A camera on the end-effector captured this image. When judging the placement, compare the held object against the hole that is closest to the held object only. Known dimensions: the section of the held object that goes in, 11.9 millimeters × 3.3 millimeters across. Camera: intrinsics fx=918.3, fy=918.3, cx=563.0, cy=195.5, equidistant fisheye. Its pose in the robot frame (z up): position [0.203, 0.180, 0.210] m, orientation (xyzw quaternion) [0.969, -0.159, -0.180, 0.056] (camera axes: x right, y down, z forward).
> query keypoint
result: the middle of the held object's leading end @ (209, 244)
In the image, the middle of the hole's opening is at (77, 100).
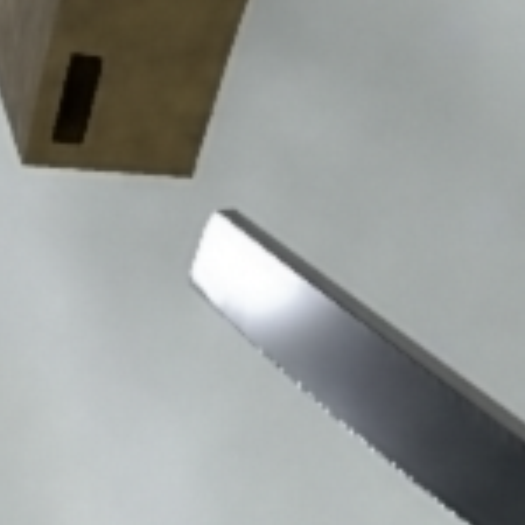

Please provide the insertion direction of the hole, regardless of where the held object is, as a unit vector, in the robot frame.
[-0.62, 0.65, -0.44]

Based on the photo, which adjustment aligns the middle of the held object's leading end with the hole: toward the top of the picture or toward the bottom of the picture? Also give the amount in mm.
4.9 mm up

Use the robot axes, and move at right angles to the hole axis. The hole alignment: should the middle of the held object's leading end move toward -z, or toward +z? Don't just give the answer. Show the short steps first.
Move to the right ≈ -6.6 mm, along [0.63, 0.09, -0.77]
Move toward the bottom of the picture ≈ -4.9 mm, along [-0.46, -0.76, -0.47]
z: -6.6 × -0.77 + -4.9 × -0.47 = 7.4 mm
Answer: +z

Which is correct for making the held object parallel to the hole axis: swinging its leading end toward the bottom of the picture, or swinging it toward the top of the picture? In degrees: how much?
11 deg down

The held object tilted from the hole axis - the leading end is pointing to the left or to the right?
left

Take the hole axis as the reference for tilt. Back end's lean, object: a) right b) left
a

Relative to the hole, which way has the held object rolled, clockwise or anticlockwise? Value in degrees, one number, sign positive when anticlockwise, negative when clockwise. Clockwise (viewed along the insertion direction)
-4

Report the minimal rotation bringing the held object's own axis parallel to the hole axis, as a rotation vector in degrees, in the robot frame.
[-15, -14, 1]

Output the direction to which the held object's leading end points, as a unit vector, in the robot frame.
[-0.68, 0.73, -0.10]
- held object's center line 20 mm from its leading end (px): (332, 346)
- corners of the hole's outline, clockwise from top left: (71, 52), (105, 57), (83, 145), (50, 142)
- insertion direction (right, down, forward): [-0.62, -0.50, 0.60]
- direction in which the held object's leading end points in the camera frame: [-0.81, -0.51, 0.31]
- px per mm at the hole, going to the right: 7.0
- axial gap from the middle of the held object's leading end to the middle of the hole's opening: 34.8 mm
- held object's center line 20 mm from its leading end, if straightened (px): (281, 353)
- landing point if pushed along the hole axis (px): (128, 111)
